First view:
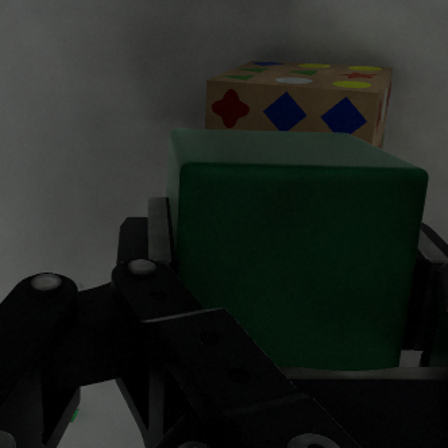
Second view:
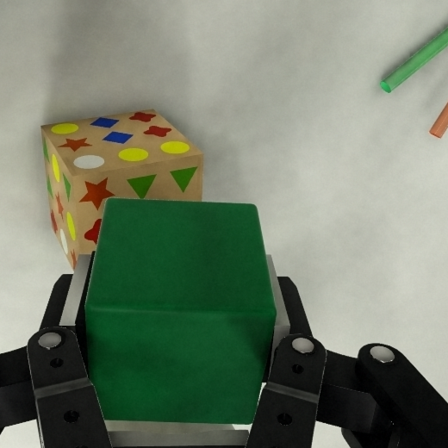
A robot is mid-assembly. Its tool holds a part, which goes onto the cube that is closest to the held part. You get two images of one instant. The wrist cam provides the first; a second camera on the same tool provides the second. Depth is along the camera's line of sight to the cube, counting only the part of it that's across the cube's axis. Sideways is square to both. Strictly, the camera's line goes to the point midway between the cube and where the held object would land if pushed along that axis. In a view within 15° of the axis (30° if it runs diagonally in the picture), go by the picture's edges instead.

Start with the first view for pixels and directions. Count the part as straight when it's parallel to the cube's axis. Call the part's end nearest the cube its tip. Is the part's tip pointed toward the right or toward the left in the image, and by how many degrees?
Toward the left, 25°
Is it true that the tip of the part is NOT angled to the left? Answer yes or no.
no
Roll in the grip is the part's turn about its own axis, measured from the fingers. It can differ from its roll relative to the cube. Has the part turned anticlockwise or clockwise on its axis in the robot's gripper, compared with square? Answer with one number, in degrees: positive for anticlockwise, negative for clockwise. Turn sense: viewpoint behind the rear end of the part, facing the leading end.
-1
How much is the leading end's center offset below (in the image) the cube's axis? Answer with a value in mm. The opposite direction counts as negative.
5.5
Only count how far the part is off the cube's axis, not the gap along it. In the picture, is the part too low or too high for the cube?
It's too low in the picture.
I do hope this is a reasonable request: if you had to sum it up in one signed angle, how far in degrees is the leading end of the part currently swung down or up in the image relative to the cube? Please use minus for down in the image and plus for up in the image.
-5°
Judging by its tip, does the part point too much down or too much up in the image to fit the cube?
down
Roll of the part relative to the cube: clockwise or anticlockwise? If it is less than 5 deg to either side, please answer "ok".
ok
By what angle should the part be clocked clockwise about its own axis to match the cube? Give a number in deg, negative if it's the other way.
-1
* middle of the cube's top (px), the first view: (281, 168)
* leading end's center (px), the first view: (252, 217)
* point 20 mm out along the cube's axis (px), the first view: (266, 185)
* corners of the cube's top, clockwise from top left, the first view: (205, 80), (380, 90), (358, 256), (200, 231)
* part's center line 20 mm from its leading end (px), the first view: (266, 239)
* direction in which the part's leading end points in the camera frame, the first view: [0.00, -0.28, 0.96]
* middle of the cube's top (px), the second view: (143, 224)
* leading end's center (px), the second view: (178, 256)
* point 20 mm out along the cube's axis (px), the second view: (162, 250)
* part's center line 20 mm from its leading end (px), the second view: (177, 296)
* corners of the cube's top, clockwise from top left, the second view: (72, 177), (205, 152), (200, 262), (82, 293)
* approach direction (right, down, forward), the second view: [-0.42, -0.46, 0.78]
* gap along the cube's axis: 32.6 mm
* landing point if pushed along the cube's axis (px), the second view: (144, 212)
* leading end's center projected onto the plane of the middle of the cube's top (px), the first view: (278, 183)
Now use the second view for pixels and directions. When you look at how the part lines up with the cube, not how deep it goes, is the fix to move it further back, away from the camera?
Yes
